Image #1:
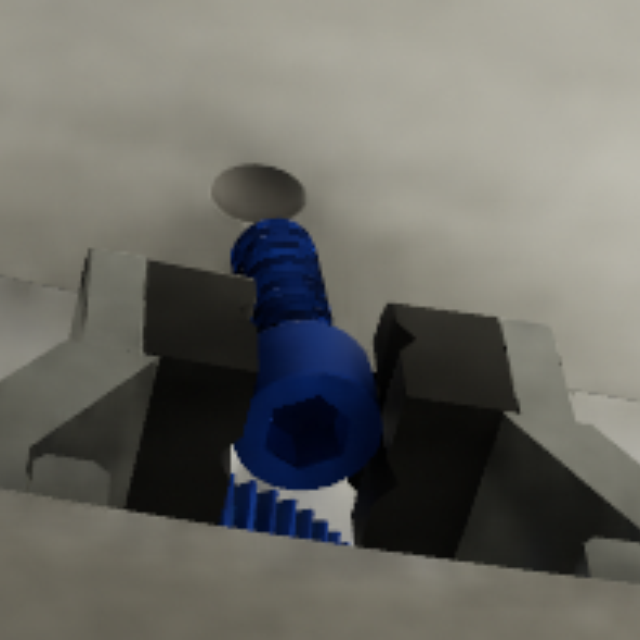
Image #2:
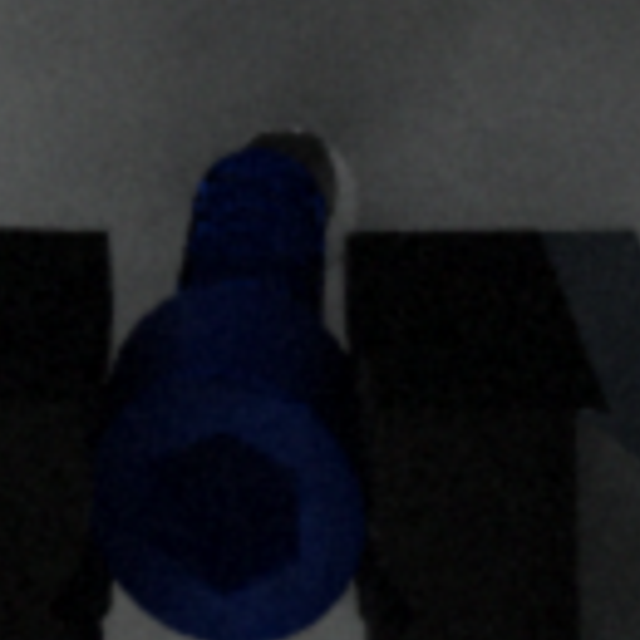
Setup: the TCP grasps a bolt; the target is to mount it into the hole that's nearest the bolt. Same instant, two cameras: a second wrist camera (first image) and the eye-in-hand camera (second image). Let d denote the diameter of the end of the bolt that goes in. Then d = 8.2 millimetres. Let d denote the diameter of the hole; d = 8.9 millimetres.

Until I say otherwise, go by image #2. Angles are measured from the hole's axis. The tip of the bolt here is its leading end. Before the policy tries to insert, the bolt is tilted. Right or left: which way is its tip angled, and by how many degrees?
Right, 6.4 degrees
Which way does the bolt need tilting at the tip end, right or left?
Left
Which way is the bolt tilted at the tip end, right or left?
Right
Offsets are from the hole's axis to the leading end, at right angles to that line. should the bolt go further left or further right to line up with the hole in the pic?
further right
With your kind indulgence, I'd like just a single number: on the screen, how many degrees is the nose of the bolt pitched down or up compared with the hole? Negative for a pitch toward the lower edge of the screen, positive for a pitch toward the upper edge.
+21.6°
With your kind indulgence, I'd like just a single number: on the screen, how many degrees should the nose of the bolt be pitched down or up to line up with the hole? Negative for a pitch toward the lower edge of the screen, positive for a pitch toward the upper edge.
-21.6°
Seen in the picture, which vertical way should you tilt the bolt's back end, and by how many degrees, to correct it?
Up, 21.6°
